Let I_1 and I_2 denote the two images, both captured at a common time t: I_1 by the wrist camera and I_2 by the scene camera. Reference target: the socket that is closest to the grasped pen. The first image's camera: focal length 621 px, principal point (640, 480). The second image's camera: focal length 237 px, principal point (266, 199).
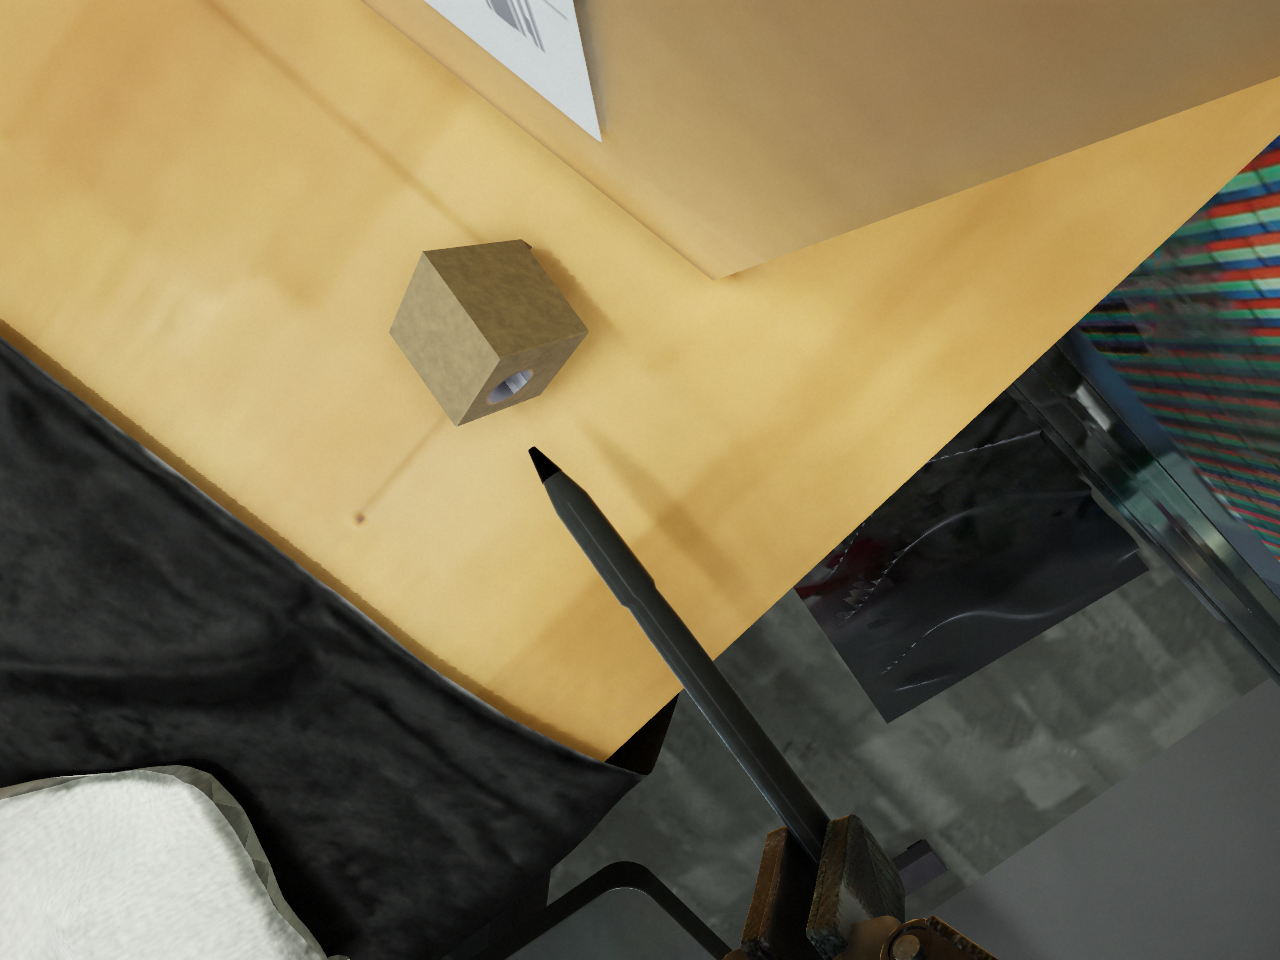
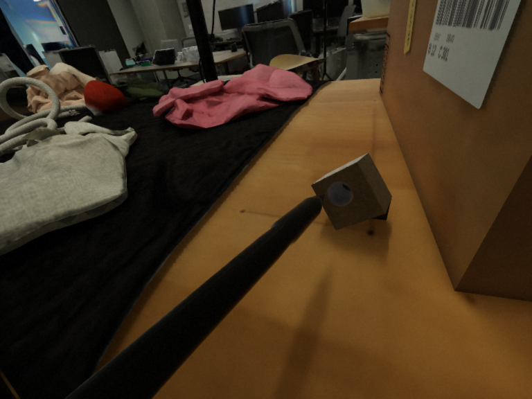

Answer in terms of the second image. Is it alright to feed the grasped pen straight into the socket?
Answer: No. Move the grasped pen 4 mm right and 4 mm toward the bottom of the picture. Then guide it straight in.
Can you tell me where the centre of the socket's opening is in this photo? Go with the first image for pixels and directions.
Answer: (509, 387)
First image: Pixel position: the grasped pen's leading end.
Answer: (531, 448)
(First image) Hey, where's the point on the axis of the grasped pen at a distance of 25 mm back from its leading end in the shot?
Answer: (586, 523)
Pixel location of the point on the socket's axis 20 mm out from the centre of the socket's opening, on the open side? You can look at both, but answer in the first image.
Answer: (551, 445)
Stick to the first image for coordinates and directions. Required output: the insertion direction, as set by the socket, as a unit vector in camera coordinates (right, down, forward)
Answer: [-0.59, -0.81, 0.08]
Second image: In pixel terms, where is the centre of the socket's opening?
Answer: (339, 194)
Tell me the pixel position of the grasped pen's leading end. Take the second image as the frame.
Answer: (323, 195)
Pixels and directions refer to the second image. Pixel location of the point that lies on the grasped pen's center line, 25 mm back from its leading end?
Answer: (305, 212)
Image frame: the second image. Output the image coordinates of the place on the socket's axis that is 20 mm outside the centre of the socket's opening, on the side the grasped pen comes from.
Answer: (329, 205)
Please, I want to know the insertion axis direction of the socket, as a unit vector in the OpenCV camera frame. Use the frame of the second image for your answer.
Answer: [0.53, -0.31, 0.79]
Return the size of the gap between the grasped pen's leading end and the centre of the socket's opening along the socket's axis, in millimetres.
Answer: 18 mm
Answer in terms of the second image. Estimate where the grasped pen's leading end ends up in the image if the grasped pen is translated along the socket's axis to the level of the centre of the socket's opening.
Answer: (333, 186)
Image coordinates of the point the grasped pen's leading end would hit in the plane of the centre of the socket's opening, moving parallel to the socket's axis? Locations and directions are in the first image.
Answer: (492, 394)
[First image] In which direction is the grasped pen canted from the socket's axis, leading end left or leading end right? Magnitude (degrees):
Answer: left, 1°
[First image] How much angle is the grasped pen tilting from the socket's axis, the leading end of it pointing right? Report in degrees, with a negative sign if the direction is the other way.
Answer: -1
